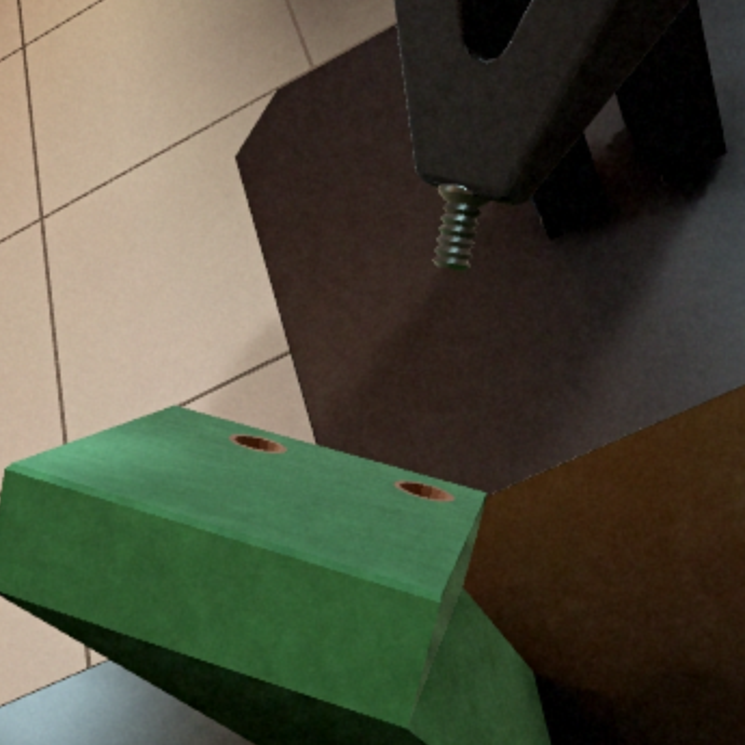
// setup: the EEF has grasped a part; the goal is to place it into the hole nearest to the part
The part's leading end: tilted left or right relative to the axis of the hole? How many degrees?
right, 2.9 deg
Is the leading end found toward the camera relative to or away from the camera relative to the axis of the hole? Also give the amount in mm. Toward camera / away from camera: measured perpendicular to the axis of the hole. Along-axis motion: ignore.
toward, 2.0 mm
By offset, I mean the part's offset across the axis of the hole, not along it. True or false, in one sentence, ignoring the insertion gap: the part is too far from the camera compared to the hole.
False, it is not too far from the camera.
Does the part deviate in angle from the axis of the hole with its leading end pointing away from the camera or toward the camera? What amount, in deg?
toward, 1.9 deg
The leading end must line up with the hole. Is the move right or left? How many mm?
right, 3.7 mm
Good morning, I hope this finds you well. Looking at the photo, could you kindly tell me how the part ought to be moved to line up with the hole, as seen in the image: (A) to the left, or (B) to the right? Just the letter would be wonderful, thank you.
B
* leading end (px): (450, 268)
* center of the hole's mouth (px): (424, 490)
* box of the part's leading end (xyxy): [431, 265, 469, 271]
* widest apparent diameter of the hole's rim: 50 px
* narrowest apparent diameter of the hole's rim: 12 px
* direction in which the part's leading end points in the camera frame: [-0.17, 0.97, 0.16]
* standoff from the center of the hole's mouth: 28.6 mm
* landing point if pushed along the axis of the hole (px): (395, 487)
